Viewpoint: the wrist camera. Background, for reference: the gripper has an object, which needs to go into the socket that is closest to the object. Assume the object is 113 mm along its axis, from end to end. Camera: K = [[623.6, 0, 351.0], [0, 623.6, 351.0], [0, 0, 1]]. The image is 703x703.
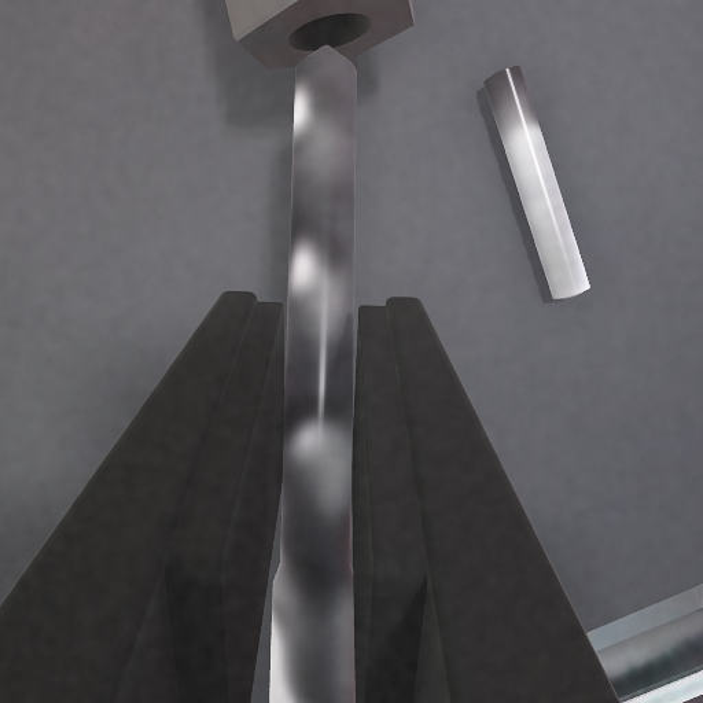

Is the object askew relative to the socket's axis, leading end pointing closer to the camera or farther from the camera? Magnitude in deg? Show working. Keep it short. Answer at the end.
If it were straight, the object would be seen about 71° from end-on
It's seen about 57° from end-on
Its tail end leans 71 - 57 = 14° closer to the camera, so its leading end points farther from the camera
=> 14° farther
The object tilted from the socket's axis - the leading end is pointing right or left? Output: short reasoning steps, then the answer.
Leading end at [326, 47]
50 mm back along its center line: [318, 431]
If it were straight, that would be at [405, 412]
The difference has a component of 81.8 px left
At about 7.61 px/mm, that's 81.8 / 7.61 = 10.7 mm
Its tail end leans asin(10.7 / 50) = 12° that way, so its leading end points right
=> Right
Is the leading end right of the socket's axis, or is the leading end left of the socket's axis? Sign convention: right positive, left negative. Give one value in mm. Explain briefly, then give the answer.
Leading end at [326, 47], socket at [329, 32]
Gap along the axis ≈ 2.8 mm
Pushed straight in, it lands at [321, 25]
Its miss has a component of 6.0 px left
Scale that way ≈ 7.55 px/mm
Offset = 6.0 / 7.55 = 0.8 mm
=> -0.8
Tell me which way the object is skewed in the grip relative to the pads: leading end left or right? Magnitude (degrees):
1° left
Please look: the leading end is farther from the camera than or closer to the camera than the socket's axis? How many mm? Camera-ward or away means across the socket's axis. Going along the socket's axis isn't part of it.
3.1 mm closer
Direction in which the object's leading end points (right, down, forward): [0.02, -0.99, 0.11]
